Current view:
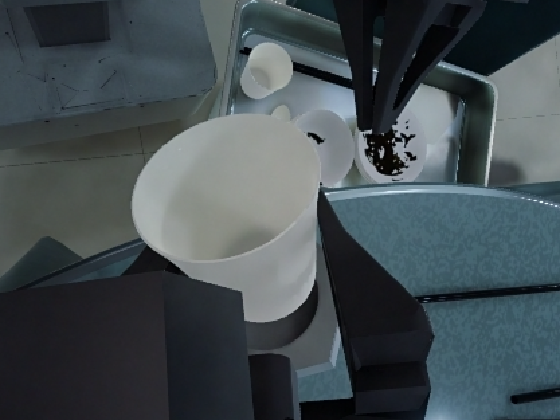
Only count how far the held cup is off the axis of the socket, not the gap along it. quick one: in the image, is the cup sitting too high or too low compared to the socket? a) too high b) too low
a
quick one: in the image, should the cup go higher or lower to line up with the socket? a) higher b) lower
b
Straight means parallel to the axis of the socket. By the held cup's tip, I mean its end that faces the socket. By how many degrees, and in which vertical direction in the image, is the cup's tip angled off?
10.2° down
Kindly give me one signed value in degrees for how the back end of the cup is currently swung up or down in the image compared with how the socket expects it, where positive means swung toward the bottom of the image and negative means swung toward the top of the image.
-10.2°
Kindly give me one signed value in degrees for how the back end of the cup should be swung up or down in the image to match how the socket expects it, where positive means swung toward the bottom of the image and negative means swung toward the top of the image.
+10.2°
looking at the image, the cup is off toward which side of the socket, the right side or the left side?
the right side
